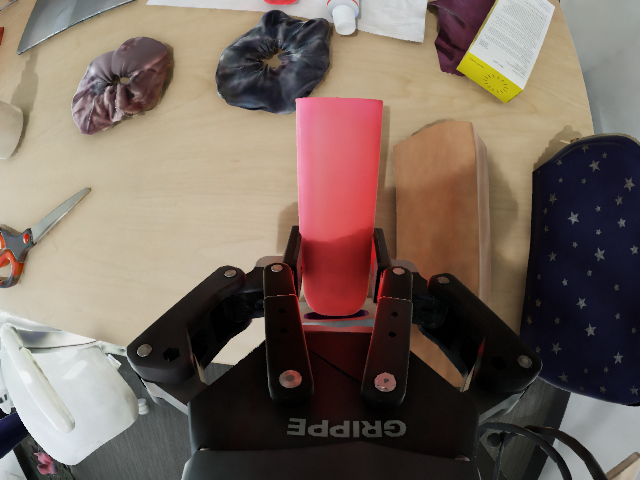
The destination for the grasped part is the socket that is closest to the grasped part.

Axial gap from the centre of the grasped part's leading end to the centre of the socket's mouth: 3.6 mm
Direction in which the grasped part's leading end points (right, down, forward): [-0.01, 0.94, 0.34]
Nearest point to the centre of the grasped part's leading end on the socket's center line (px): (335, 308)
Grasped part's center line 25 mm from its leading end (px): (337, 272)
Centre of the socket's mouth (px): (336, 314)

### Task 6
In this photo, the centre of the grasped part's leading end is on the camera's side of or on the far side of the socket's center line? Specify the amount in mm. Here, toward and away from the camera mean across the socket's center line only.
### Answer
Unclear from this view: probably between 8.0 mm to the camera's side and 2.0 mm to the far side. A closer look or another angle would help.
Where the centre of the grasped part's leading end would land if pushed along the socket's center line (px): (336, 317)
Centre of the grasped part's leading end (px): (335, 311)

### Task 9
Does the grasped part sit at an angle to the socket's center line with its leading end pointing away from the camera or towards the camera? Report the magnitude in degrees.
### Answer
19° away

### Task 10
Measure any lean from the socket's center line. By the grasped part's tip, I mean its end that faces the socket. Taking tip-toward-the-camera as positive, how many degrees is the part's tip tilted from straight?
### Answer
-19 degrees
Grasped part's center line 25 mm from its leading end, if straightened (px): (333, 269)
